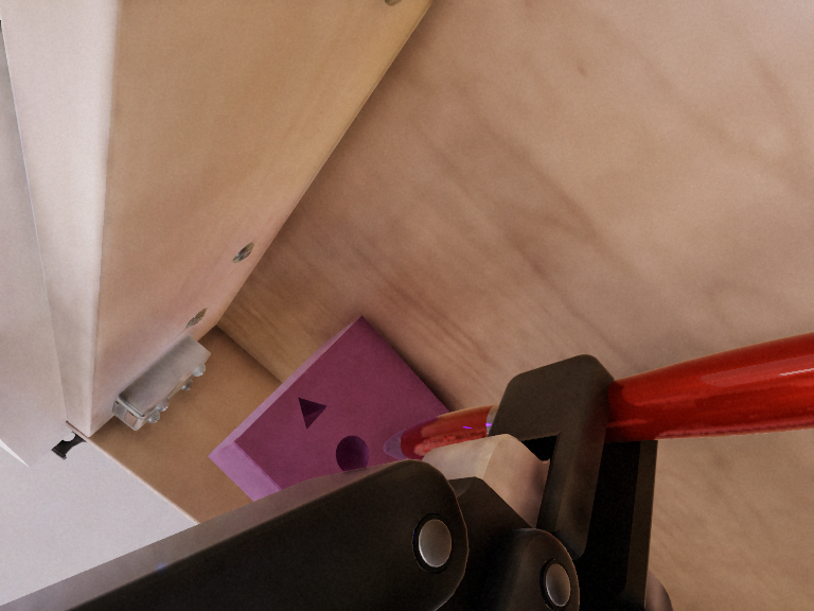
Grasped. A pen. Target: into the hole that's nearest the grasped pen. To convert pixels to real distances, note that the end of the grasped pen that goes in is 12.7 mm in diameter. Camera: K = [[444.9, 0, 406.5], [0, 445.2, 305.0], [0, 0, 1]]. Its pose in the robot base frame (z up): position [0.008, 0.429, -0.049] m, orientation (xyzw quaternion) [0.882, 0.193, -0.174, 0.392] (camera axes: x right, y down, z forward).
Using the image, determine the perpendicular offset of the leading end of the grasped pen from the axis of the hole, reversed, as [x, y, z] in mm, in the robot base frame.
[-1.2, 0.6, 0.7]

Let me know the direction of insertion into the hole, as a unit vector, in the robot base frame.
[-0.42, -0.91, 0.00]

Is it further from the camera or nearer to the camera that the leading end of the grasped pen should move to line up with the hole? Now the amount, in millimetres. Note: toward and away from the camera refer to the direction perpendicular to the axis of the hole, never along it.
nearer, 1.4 mm

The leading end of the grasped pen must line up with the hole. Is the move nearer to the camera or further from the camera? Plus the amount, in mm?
nearer, 1.4 mm

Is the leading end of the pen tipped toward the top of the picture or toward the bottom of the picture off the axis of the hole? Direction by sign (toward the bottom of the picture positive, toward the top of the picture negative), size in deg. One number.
-2.3

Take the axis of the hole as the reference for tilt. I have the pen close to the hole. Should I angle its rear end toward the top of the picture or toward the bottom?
Top

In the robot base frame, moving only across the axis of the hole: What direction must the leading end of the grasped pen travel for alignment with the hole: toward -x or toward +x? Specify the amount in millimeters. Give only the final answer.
-x, 1.2 mm
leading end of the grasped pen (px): (387, 447)
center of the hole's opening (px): (352, 454)
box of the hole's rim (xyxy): [335, 435, 369, 474]
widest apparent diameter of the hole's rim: 39 px
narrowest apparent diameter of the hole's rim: 33 px
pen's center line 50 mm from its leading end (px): (495, 431)
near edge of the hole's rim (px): (336, 458)
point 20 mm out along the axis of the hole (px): (380, 448)
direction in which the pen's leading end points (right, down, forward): [-0.56, 0.33, 0.76]
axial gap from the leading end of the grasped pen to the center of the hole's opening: 22.4 mm
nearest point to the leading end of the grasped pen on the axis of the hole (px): (383, 447)
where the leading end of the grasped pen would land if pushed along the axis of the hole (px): (356, 455)
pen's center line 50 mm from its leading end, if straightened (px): (491, 423)
